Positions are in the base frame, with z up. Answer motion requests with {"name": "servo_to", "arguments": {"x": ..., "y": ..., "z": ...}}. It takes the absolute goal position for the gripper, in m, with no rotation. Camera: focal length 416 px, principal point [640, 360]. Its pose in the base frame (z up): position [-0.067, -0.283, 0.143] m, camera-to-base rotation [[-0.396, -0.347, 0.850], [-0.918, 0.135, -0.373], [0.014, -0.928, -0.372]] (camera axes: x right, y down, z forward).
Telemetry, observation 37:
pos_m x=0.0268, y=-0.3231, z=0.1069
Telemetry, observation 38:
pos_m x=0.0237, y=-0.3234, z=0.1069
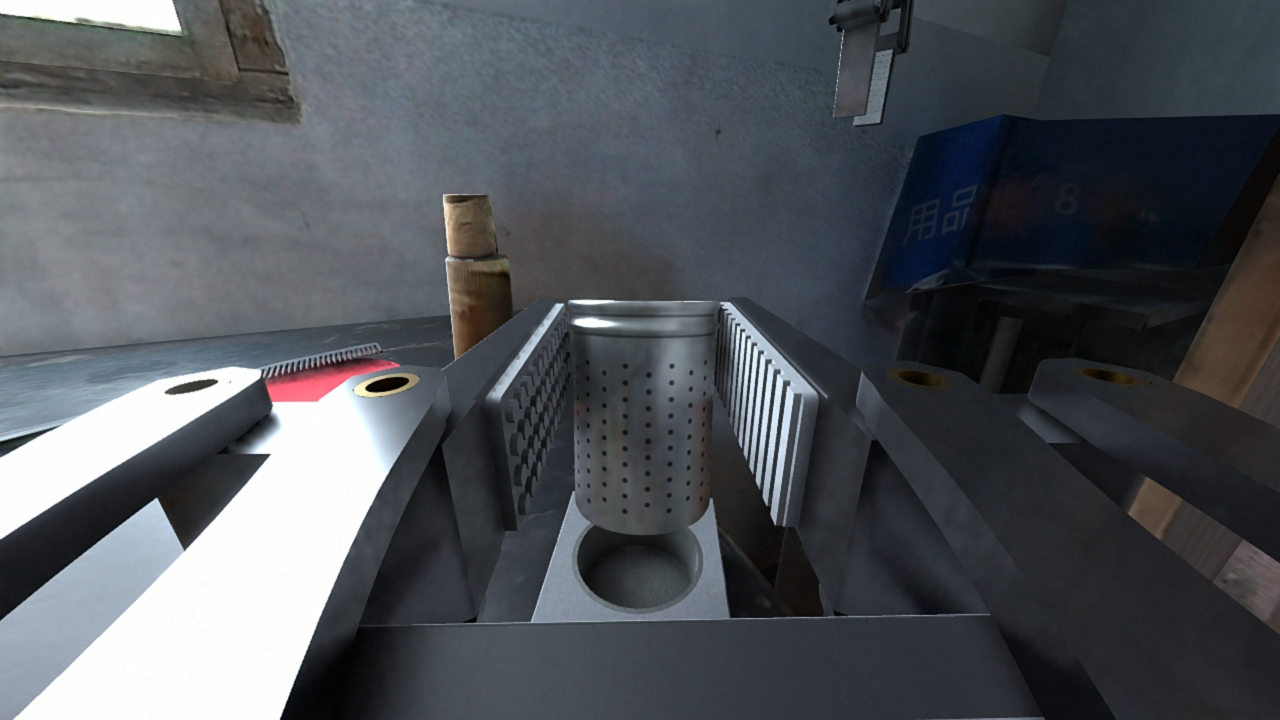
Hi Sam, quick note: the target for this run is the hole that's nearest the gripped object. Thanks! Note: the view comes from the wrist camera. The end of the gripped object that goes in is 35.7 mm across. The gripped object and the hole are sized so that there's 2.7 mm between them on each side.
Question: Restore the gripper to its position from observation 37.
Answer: {"name": "servo_to", "arguments": {"x": 0.0268, "y": -0.3231, "z": 0.1069}}
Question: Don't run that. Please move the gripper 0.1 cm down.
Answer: {"name": "servo_to", "arguments": {"x": 0.0237, "y": -0.3234, "z": 0.1059}}
